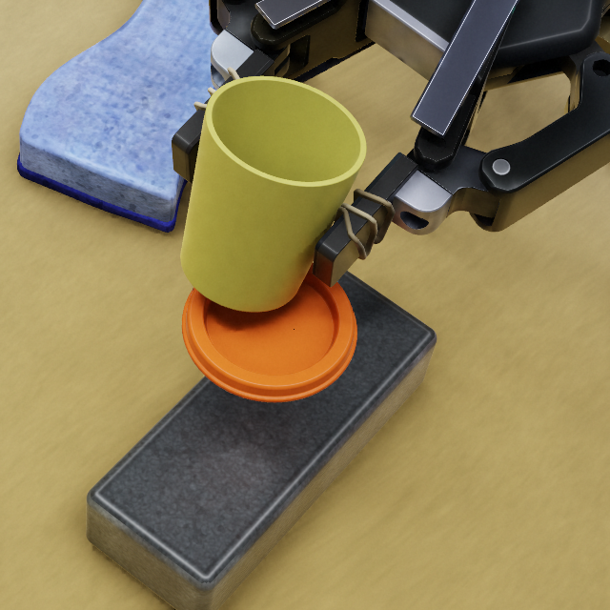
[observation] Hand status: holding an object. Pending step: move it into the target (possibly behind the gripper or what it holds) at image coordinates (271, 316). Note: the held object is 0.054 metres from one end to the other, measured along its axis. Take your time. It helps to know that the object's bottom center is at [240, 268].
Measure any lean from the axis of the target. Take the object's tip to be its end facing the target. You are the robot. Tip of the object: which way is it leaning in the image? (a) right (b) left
b
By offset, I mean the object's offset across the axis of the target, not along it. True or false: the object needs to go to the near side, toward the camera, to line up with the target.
True
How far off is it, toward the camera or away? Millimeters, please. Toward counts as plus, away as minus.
-9.9 mm
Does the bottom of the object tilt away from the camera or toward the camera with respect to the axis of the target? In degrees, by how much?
Toward, 11 deg
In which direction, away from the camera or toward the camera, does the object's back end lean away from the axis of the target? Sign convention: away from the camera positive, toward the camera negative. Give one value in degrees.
11
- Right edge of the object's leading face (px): [300, 283]
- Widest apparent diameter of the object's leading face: 124 px
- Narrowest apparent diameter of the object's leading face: 84 px
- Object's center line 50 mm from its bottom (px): [283, 139]
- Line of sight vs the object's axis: 47 deg
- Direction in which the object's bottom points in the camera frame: [-0.26, 0.68, 0.68]
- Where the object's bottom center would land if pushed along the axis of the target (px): [238, 283]
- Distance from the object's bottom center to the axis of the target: 14.9 mm
